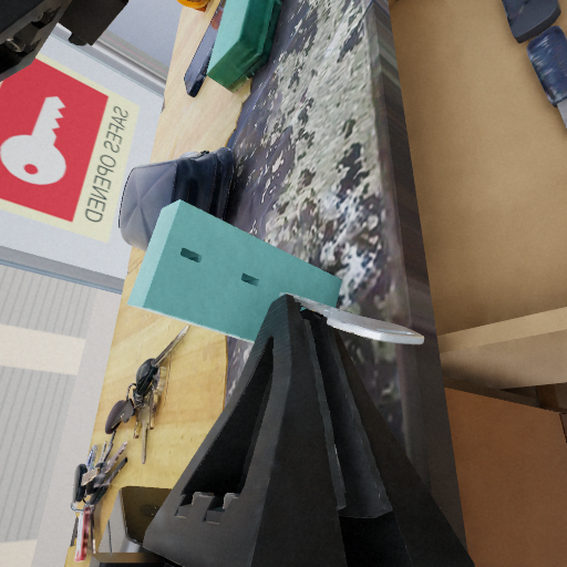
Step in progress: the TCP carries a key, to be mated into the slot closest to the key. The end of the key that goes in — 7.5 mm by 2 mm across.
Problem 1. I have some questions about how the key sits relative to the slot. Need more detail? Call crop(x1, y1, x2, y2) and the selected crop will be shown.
crop(220, 200, 360, 340)
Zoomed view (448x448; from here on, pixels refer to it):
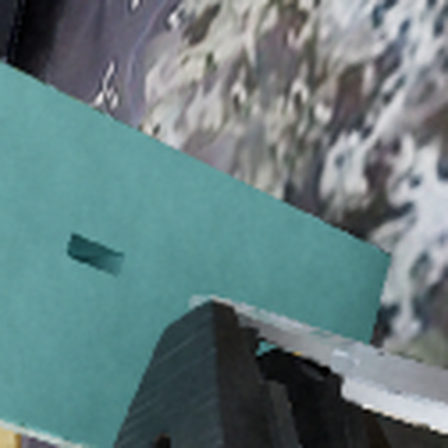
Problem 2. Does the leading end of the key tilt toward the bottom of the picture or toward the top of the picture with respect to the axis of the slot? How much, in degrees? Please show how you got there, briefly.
Leading end at (198, 300)
30 mm back along its center line: (346, 355)
If it were straight, that would be at (375, 304)
The difference has a component of 49.7 px toward the bottom of the picture
At about 10.24 px/mm, that's 49.7 / 10.24 = 4.9 mm
Its rear end leans asin(4.9 / 30) = 9° that way, so its leading end points toward the top of the picture
Answer: Up, 9 degrees
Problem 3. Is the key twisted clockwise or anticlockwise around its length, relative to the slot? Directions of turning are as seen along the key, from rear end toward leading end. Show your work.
Across its leading end, its midline runs from (197, 307) to (199, 293)
Matched to the slot, that would run from (195, 306) to (200, 294)
So it's rolled about 12° anticlockwise
Answer: Anticlockwise
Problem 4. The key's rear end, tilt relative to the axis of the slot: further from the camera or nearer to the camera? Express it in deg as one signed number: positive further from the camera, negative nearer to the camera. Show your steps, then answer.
Leading end at (198, 300)
30 mm back along its center line: (346, 355)
If it were straight, that would be at (375, 304)
The difference has a component of 24.9 px nearer to the camera
At about 7.57 px/mm, that's 24.9 / 7.57 = 3.3 mm
Its rear end leans asin(3.3 / 30) = 6° that way, so its leading end points further from the camera
Answer: -6
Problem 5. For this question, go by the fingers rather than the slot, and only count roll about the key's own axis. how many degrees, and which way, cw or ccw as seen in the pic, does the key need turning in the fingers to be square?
10° cw
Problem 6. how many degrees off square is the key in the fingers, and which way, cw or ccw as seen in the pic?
10° ccw
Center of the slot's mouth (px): (95, 255)
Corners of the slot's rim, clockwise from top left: (72, 232), (125, 254), (118, 277), (65, 255)
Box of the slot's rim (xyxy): [65, 232, 125, 277]
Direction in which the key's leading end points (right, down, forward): [-0.48, -0.15, 0.86]
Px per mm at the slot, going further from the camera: 6.4
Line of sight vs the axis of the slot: 31 degrees
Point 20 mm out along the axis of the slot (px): (180, 252)
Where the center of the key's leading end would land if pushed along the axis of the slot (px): (92, 297)
